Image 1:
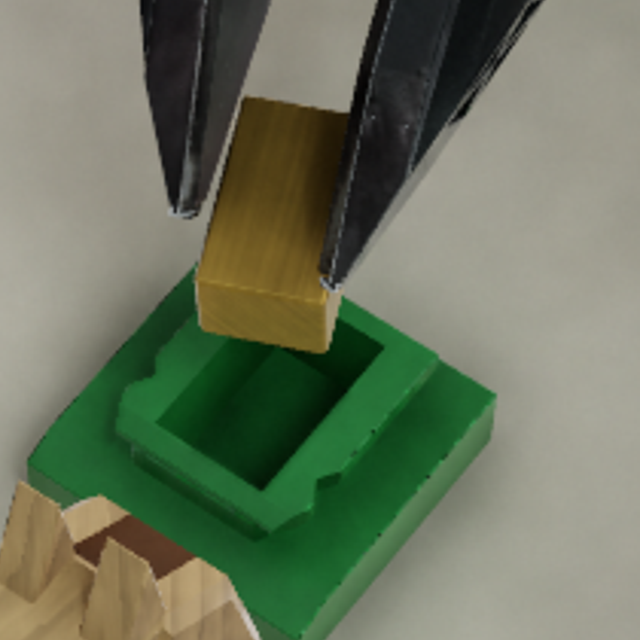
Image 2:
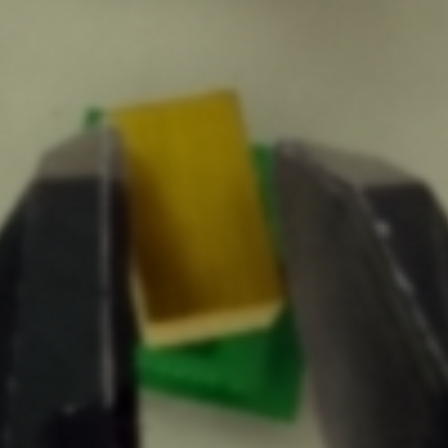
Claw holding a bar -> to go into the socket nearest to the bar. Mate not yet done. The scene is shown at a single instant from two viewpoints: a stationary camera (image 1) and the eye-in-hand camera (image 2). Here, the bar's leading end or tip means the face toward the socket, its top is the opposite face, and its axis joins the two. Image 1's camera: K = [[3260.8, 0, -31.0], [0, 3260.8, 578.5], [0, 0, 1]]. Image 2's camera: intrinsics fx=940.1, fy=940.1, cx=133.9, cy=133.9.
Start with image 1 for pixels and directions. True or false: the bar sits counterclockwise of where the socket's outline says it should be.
True.

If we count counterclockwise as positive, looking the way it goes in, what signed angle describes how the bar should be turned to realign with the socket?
-23.2°

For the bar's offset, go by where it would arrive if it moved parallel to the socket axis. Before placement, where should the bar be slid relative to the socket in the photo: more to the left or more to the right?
It should be slid more to the left.

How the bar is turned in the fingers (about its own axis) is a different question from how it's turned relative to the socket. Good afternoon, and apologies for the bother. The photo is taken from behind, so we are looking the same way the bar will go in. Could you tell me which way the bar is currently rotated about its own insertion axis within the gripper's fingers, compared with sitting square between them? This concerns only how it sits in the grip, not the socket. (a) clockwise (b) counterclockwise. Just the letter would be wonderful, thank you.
b

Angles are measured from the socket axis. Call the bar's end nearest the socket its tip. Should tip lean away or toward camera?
toward

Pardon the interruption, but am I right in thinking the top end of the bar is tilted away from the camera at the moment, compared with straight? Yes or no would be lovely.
No
